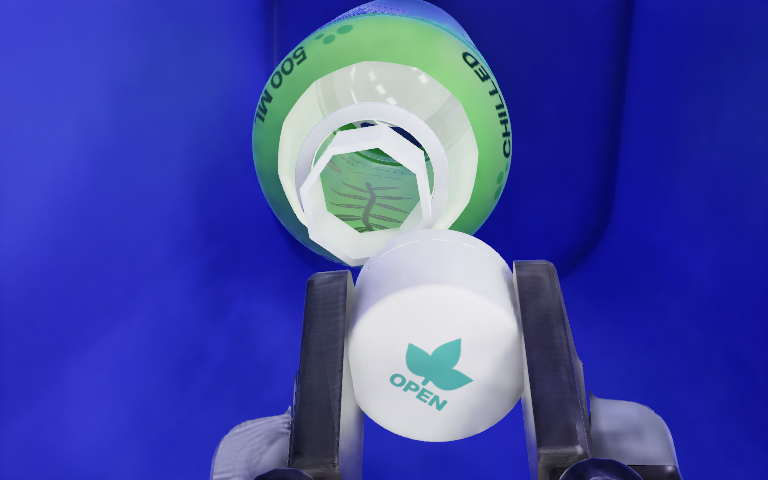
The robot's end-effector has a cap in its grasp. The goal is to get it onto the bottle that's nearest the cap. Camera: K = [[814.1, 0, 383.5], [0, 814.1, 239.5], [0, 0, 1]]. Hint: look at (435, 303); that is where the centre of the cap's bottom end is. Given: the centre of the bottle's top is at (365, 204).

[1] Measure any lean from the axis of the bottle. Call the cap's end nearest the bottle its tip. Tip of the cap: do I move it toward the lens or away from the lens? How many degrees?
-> Away from the lens, 8°
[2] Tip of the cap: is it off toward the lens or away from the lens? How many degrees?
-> Toward the lens, 8°
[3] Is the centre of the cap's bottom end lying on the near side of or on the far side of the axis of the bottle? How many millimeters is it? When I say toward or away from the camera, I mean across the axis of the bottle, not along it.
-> far side, 14.7 mm
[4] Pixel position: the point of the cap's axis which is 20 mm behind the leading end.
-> (435, 366)
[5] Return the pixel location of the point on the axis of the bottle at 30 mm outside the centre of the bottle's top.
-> (350, 256)
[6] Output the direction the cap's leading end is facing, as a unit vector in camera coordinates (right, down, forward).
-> [0.06, -0.43, 0.90]
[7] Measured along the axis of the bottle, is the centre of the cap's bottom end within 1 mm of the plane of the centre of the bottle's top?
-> no
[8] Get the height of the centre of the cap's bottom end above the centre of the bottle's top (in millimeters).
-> 8.7 mm
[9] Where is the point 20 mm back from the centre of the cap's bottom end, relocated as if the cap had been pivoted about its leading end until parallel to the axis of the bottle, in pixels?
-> (436, 351)
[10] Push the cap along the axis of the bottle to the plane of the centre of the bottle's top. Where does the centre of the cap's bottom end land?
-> (434, 286)
